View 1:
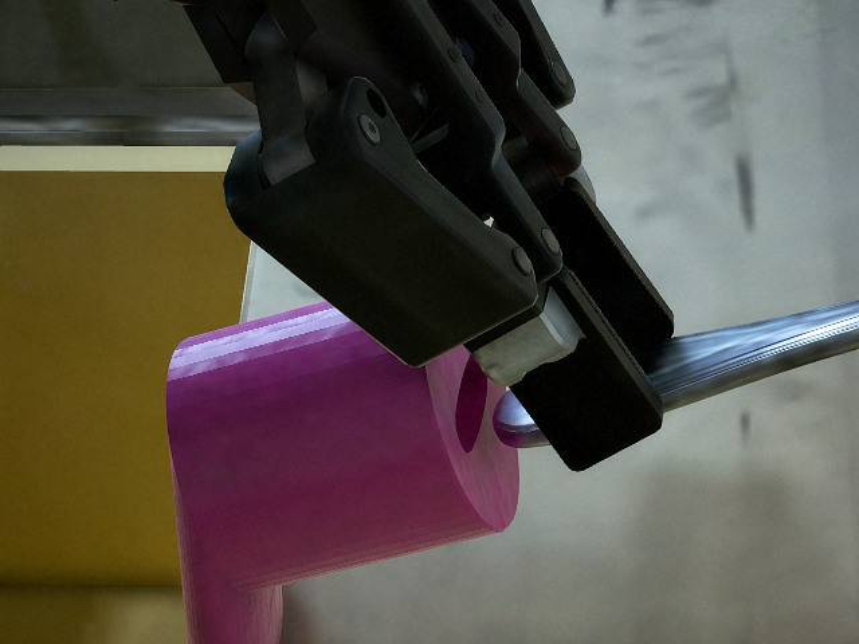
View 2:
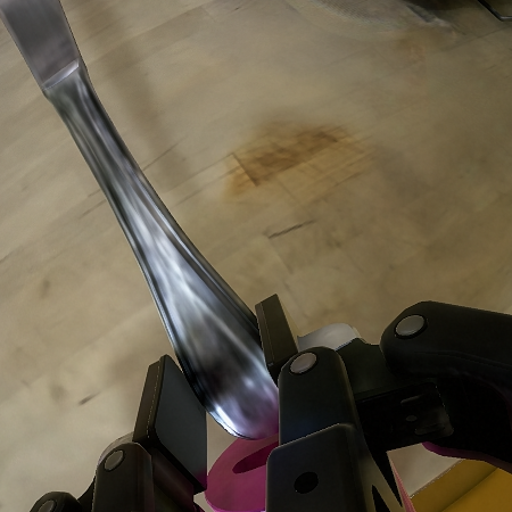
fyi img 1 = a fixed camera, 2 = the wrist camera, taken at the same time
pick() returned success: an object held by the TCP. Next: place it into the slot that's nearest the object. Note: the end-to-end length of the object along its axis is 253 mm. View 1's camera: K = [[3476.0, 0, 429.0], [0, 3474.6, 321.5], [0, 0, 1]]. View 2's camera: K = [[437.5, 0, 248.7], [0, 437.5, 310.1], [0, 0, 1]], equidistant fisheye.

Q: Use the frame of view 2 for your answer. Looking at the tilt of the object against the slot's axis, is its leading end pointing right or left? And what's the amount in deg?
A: 1 degree right
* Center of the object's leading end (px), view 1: (493, 421)
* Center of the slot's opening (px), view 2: (282, 447)
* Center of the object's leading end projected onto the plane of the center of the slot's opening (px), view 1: (483, 423)
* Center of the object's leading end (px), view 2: (275, 433)
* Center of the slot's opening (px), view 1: (471, 400)
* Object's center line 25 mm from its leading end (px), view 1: (614, 389)
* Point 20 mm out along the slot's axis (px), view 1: (568, 376)
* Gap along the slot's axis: 2.2 mm
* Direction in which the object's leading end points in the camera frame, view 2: [0.50, 0.85, 0.15]
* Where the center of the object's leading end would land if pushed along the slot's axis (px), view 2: (278, 439)
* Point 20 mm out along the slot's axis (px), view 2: (247, 391)
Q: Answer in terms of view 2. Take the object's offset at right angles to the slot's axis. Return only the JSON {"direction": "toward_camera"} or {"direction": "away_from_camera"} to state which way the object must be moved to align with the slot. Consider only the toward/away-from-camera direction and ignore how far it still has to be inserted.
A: {"direction": "toward_camera"}
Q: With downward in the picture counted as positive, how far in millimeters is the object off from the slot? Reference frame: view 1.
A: +4.9 mm
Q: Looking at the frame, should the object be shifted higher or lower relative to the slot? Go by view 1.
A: Higher
